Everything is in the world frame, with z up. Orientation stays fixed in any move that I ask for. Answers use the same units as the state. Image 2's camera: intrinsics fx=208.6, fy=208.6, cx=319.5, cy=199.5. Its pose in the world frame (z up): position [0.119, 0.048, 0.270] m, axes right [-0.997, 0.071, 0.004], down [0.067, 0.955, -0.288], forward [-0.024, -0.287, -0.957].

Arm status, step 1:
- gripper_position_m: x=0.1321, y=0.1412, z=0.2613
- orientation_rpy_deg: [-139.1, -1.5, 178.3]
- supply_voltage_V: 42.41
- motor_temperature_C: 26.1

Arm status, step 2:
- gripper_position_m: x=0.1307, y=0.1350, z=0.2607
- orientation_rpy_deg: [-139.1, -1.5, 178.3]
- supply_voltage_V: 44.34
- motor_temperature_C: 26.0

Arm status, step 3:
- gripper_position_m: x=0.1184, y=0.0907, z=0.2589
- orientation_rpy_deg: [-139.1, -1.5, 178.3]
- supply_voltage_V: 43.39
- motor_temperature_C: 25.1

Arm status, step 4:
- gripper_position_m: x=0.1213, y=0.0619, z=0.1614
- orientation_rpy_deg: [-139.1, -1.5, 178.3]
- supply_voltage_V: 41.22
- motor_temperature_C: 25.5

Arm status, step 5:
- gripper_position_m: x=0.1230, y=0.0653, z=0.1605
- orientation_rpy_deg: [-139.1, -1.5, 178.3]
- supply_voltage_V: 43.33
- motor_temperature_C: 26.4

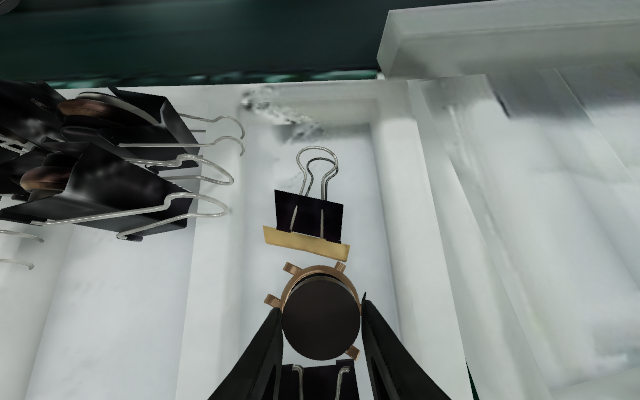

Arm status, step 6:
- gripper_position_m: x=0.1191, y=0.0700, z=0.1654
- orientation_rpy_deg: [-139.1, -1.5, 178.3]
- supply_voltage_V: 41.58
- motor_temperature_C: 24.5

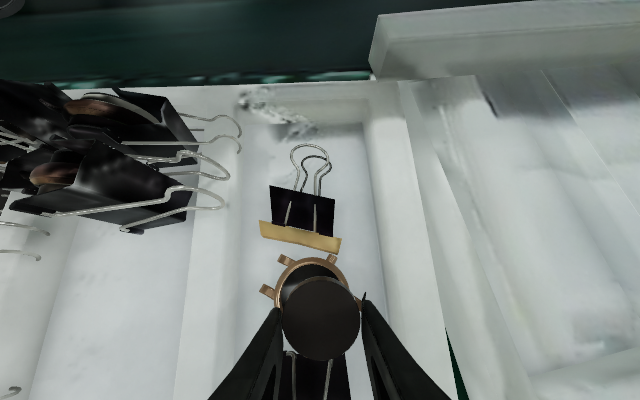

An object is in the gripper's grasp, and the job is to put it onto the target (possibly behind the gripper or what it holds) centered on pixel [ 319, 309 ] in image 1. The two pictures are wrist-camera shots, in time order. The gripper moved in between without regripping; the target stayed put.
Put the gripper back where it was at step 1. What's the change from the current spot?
x=0.0130, y=0.0712, z=0.0959
